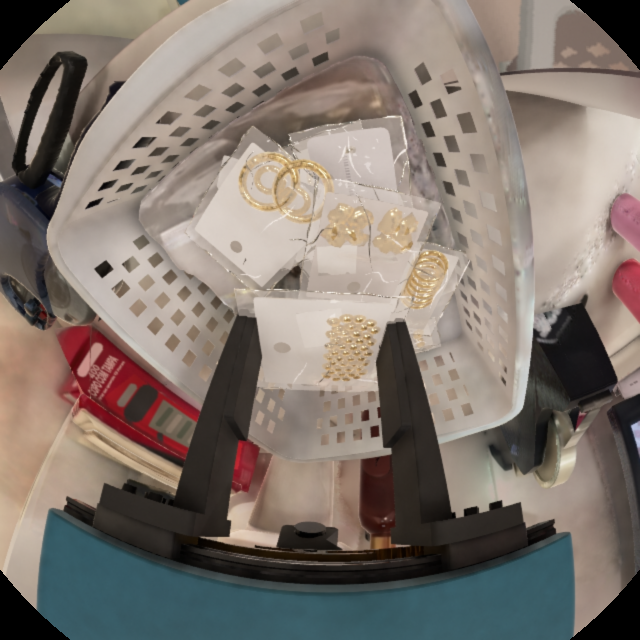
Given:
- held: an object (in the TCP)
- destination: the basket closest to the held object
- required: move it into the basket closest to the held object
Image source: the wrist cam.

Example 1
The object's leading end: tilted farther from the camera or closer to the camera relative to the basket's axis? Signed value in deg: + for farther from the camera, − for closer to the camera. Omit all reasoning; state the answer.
-1
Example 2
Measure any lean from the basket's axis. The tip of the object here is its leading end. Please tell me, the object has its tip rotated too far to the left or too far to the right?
Too far to the left.
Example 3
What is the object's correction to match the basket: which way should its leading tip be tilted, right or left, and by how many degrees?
Right, 4 degrees
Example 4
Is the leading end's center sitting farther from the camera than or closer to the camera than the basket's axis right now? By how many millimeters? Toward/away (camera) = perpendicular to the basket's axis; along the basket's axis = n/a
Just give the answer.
Closer, 11.2 mm
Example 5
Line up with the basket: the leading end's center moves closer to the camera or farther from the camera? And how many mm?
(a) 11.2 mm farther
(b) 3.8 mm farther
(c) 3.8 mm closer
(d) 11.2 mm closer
a
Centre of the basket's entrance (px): [316, 355]
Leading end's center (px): [312, 346]
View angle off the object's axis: 49°
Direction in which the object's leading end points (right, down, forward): [0.00, -0.68, 0.73]
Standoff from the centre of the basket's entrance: 5.3 mm
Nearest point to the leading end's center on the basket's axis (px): [314, 364]
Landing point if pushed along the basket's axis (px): [313, 336]
